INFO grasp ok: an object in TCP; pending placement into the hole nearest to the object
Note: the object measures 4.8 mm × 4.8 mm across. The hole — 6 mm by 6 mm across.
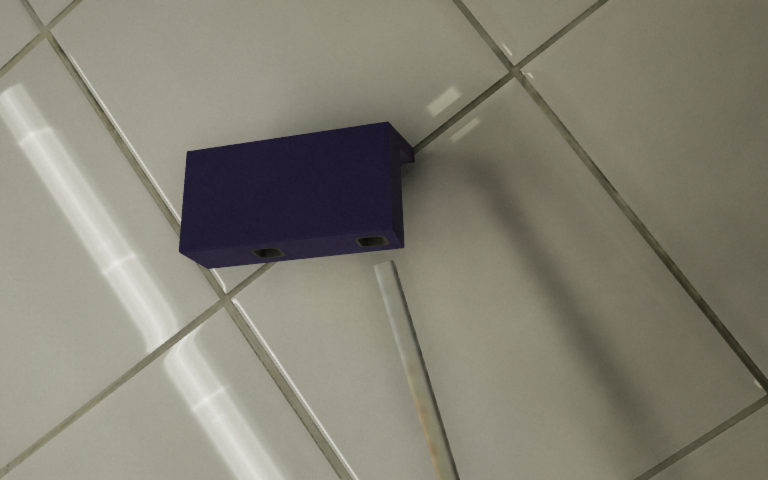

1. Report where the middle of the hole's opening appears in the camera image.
(372,241)
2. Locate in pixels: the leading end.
(384,264)
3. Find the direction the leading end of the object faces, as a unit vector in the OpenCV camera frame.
[-0.28, -0.93, 0.25]
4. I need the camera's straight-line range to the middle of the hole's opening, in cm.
14.3 cm
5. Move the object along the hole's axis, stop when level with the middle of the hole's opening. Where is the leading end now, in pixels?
(383,243)
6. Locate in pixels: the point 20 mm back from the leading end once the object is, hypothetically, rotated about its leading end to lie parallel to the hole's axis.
(387,350)
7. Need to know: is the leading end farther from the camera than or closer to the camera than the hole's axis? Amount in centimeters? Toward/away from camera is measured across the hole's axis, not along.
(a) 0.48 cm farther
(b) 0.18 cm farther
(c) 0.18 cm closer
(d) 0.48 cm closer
b
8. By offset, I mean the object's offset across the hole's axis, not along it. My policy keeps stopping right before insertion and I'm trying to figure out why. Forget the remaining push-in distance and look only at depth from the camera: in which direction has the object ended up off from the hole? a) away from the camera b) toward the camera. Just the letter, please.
a
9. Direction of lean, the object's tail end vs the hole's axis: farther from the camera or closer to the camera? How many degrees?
5° farther
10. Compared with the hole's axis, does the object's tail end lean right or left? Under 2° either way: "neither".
right
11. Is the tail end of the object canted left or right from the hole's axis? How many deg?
14° right
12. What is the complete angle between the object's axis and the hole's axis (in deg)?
15
